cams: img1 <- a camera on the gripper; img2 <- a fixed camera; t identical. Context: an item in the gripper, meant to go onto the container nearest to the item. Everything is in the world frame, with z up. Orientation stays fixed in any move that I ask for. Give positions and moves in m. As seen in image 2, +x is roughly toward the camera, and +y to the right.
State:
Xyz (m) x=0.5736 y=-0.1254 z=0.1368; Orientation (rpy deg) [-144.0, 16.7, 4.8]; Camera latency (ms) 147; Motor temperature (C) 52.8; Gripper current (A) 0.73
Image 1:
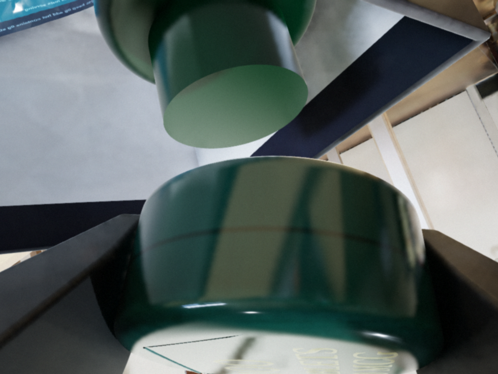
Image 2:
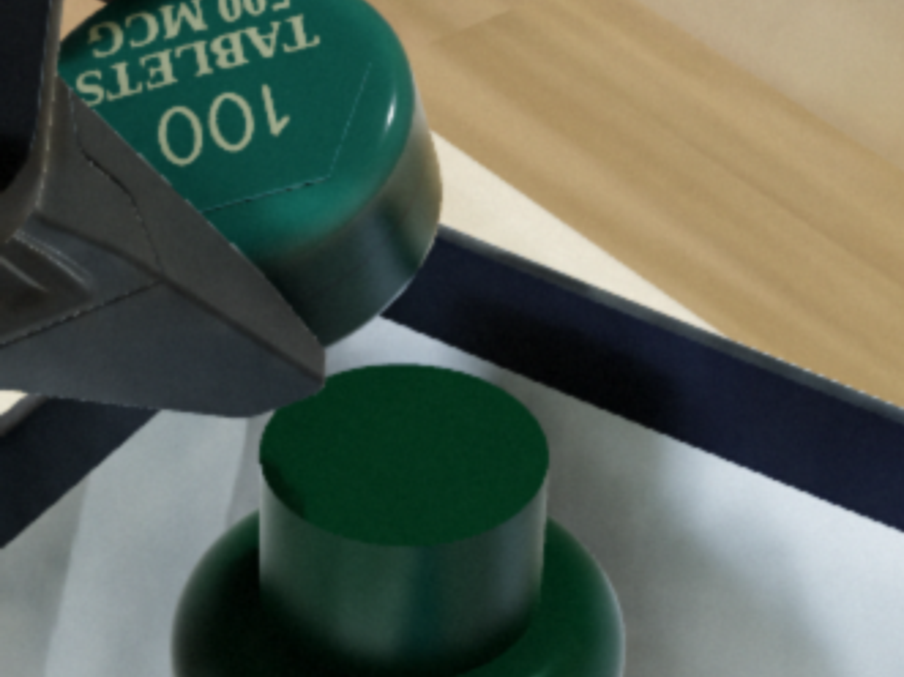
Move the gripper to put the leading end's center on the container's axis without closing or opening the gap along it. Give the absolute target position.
x=0.5720 y=-0.1094 z=0.1368

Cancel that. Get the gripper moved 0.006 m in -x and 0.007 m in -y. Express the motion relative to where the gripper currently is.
x=-0.0060 y=-0.0070 z=0.0000
